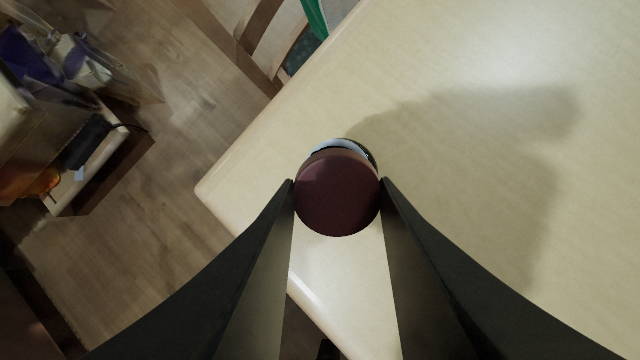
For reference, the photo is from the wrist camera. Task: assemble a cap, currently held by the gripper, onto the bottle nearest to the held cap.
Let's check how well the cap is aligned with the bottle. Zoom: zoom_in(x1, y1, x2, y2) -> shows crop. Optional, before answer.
zoom_in(280, 80, 470, 270)
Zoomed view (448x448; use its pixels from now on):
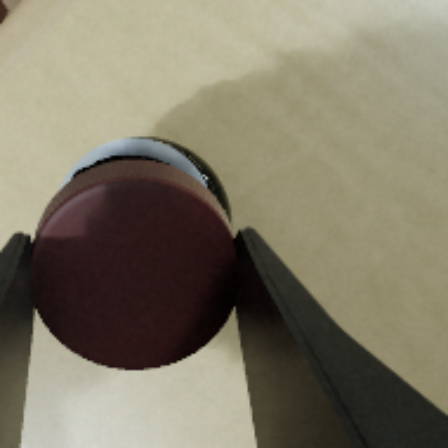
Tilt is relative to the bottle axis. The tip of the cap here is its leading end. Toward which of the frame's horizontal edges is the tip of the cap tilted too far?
Toward the top edge
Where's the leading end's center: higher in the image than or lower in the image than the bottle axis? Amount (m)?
lower, 0.0093 m
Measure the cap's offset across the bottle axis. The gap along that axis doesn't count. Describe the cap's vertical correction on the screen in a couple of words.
Move it up
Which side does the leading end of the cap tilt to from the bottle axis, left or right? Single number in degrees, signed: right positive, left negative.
-6
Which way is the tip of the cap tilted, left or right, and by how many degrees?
Left, 6 degrees
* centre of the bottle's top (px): (131, 216)
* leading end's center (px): (133, 256)
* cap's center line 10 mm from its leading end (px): (133, 277)
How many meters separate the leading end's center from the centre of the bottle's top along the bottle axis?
Unclear from nearly end-on: roughly 0.0100 to 0.0260 m. A side view would help.
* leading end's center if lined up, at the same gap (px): (124, 211)
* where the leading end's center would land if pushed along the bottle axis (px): (139, 258)
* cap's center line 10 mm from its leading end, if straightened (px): (127, 255)
